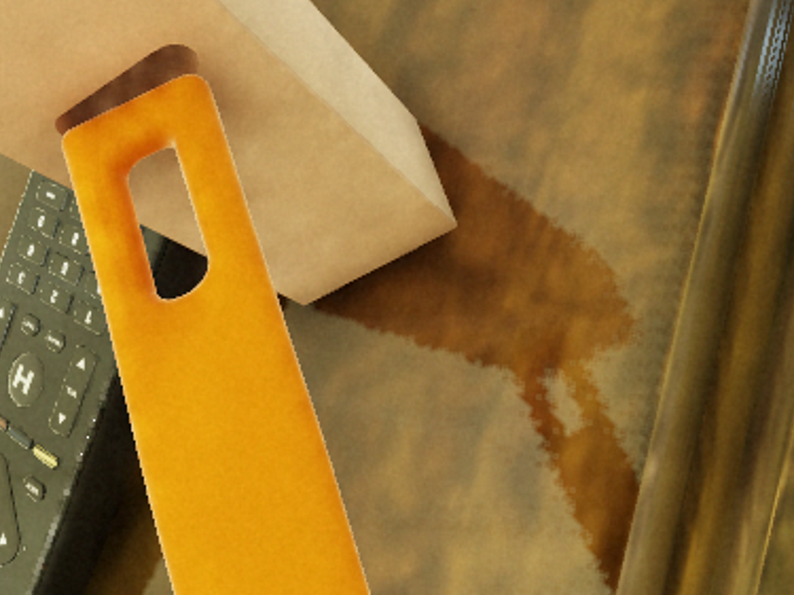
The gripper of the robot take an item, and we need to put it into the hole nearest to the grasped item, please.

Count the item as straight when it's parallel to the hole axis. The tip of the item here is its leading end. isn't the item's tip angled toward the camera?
no
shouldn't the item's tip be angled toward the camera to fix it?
yes
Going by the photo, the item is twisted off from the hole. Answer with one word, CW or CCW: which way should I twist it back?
CCW
